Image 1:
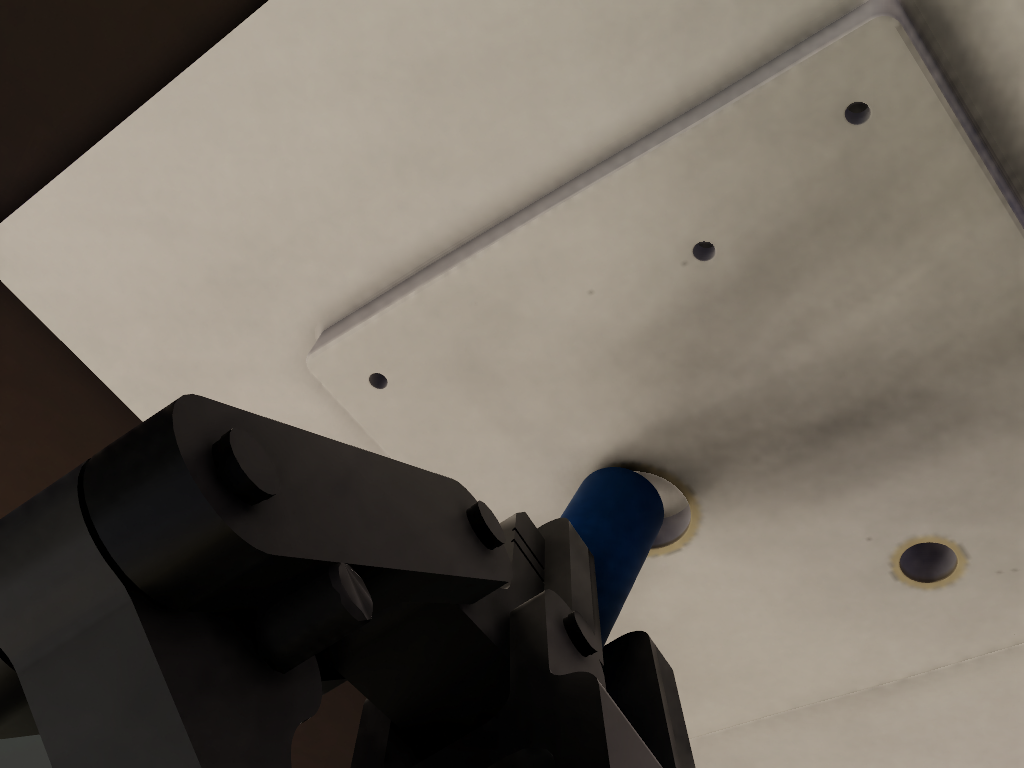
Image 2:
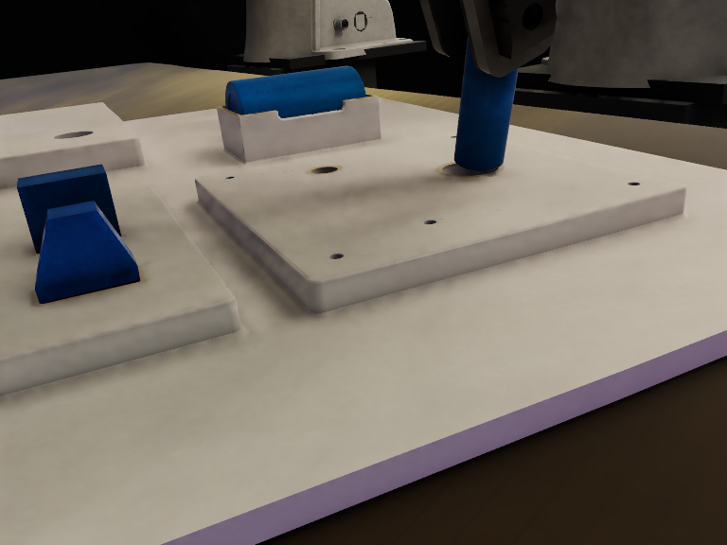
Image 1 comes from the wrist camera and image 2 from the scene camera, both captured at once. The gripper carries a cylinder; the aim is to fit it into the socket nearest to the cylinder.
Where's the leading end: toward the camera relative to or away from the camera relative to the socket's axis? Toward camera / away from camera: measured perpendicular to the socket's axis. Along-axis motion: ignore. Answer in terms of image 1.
toward

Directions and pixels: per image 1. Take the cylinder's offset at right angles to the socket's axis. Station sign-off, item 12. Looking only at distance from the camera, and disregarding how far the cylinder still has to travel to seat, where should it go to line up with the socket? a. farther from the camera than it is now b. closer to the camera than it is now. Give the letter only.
a

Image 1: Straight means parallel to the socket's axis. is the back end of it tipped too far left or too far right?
left

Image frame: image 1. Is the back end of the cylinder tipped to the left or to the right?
left

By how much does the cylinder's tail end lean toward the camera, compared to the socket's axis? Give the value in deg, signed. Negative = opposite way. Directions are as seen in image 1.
8

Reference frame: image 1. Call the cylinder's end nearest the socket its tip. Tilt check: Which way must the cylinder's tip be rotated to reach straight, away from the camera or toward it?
The tip must be rotated 8° toward the camera.
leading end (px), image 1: [620, 505]
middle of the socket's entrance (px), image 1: [639, 511]
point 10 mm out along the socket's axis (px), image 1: [630, 550]
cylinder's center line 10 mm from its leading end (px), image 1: [604, 536]
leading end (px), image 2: [478, 162]
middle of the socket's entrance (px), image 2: [469, 168]
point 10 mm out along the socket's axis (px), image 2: [469, 137]
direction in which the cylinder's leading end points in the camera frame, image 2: [-0.03, 0.84, 0.55]
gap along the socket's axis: 3 mm
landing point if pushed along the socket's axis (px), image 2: [478, 170]
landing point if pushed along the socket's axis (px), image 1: [623, 495]

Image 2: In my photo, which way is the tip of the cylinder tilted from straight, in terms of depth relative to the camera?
Away from the camera

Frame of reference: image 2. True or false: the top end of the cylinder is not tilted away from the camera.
True
